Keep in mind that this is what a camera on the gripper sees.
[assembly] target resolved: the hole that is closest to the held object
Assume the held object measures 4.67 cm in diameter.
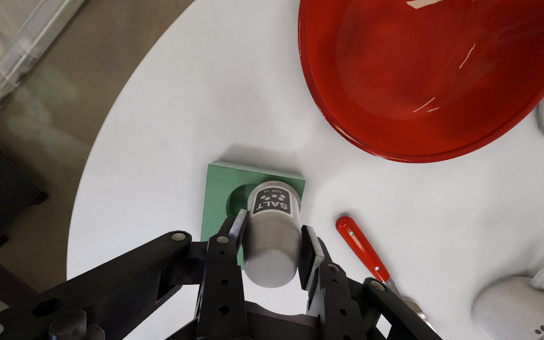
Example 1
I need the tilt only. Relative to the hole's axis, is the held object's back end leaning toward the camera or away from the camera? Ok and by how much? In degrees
Away, 6°
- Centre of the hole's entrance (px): [252, 209]
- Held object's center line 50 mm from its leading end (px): [271, 242]
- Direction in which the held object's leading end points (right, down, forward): [0.04, -0.30, 0.95]
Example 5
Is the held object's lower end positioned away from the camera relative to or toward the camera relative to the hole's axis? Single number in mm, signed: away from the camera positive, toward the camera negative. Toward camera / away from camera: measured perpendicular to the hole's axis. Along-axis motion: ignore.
-9
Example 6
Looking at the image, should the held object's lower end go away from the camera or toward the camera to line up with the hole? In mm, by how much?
Away, 9 mm
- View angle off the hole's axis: 25°
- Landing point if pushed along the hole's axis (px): [274, 202]
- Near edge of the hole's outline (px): [256, 183]
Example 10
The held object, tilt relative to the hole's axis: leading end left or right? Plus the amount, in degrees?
Right, 1°
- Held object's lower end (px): [274, 204]
